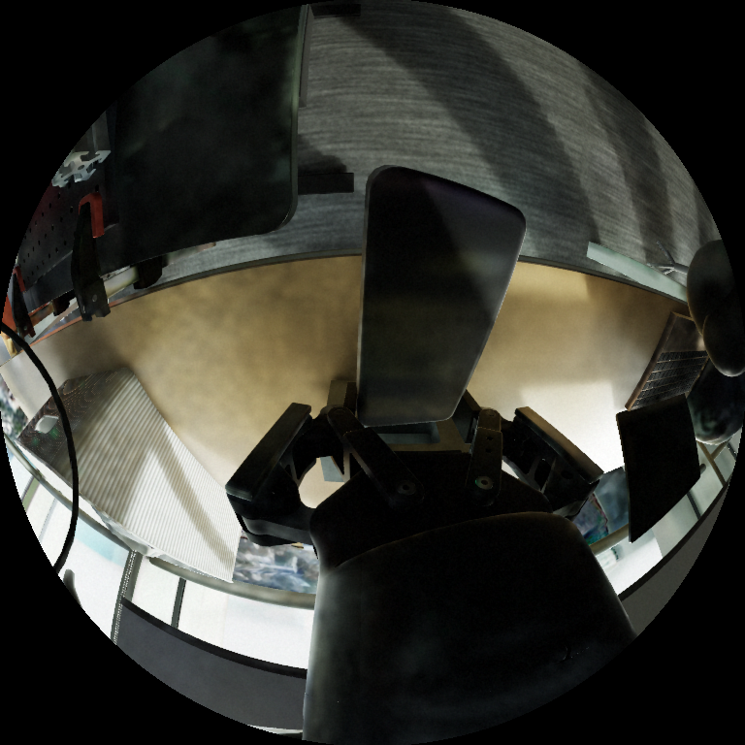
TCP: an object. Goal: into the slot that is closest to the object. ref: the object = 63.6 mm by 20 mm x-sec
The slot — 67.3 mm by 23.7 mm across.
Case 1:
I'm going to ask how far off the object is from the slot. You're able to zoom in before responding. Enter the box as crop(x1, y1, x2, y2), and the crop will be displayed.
crop(220, 20, 650, 450)
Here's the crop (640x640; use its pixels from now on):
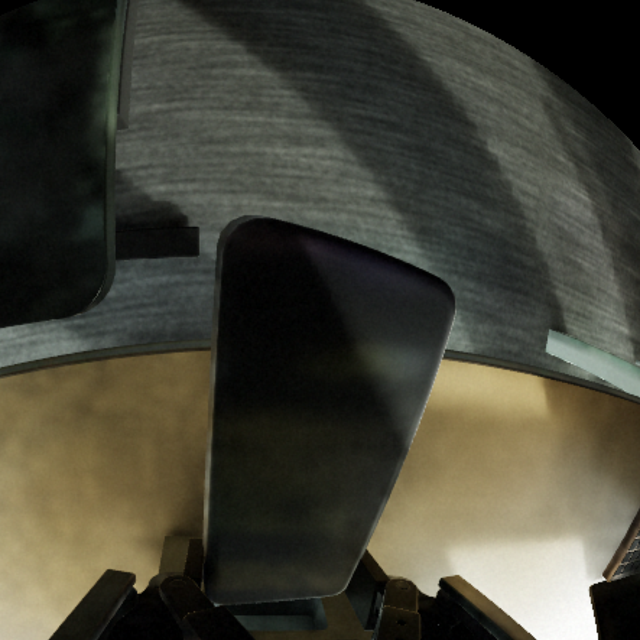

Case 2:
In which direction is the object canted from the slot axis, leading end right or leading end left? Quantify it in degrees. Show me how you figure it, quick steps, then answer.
Leading end at [272, 584]
50 mm back along its center line: [292, 507]
If it were straight, that would be at [289, 491]
The difference has a component of 4.6 px right
At about 2.75 px/mm, that's 4.6 / 2.75 = 1.7 mm
Its tail end leans asin(1.7 / 50) = 2° that way, so its leading end points left
Answer: Left, 2°

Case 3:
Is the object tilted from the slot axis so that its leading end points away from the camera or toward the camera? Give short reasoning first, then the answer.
If it were straight, the object would be seen about 45° from end-on
It's seen about 34° from end-on
Its tail end leans 45 - 34 = 11° toward the camera, so its leading end points away from the camera
Answer: Away

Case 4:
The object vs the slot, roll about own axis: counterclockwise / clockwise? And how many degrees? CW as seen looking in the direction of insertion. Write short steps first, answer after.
Across its leading end, its midline runs from [212, 588] to [329, 580]
Matched to the slot, that would run from [212, 583] to [330, 584]
So it's rolled about 5° counterclockwise
Answer: Counterclockwise, 5°

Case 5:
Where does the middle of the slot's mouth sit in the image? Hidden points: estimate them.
[258, 611]

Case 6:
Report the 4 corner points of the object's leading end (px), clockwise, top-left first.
[211, 571], [324, 564], [334, 598], [214, 607]

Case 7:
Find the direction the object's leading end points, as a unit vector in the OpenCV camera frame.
[-0.04, 0.67, 0.75]

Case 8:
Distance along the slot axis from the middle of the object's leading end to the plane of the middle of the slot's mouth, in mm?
20.6 mm

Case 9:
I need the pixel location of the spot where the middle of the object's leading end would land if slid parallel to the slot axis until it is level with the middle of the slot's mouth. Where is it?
[267, 613]
